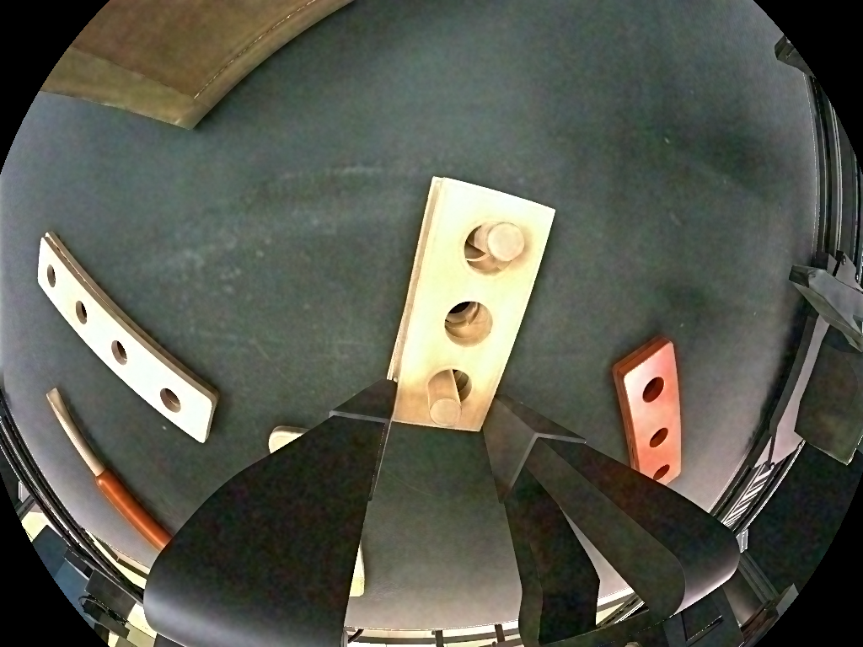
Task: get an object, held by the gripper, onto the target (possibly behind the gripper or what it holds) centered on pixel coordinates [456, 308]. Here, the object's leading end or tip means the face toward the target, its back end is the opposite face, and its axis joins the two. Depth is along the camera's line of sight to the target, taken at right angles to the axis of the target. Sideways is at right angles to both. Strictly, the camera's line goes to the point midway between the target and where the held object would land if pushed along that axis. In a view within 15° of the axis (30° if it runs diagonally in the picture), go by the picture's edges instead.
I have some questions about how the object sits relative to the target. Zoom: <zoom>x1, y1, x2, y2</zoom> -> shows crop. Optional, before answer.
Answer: <zoom>300, 40, 750, 490</zoom>
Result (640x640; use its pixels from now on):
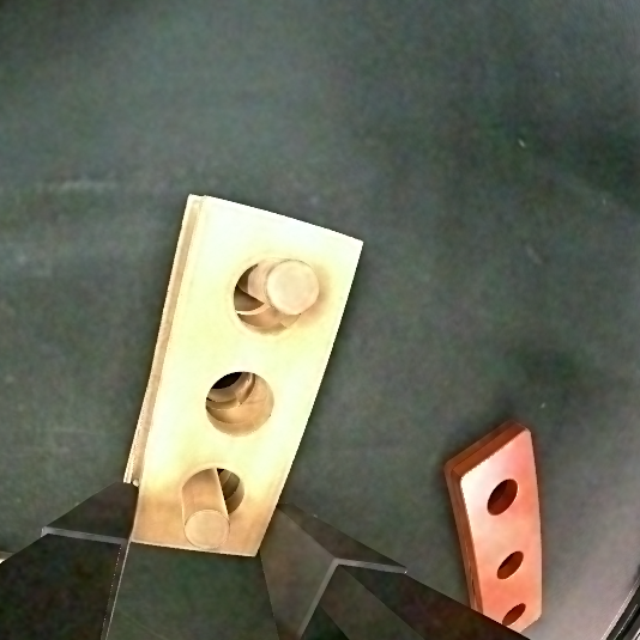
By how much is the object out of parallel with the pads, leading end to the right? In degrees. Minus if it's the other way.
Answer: -1
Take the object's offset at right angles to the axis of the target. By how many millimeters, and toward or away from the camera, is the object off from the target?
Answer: 2 mm away from the camera.
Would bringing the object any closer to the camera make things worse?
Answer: No
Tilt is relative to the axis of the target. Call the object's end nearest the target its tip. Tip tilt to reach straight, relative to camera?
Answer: 4° away from the camera.
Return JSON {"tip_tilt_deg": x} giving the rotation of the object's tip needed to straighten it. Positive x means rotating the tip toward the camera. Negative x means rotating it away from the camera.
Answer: {"tip_tilt_deg": -4}
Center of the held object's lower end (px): (232, 396)
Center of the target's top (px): (222, 381)
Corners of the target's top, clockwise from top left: (188, 191), (333, 230), (246, 532), (122, 515)
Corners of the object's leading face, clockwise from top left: (201, 196), (351, 239), (251, 542), (129, 527)
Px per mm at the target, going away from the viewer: 4.8
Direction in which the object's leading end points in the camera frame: [-0.07, -0.39, 0.92]
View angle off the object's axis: 25°
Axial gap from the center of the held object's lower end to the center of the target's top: 5 mm
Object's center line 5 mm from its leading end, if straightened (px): (237, 405)
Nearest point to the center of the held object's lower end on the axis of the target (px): (226, 388)
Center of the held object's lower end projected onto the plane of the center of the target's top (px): (228, 389)
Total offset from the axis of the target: 2 mm
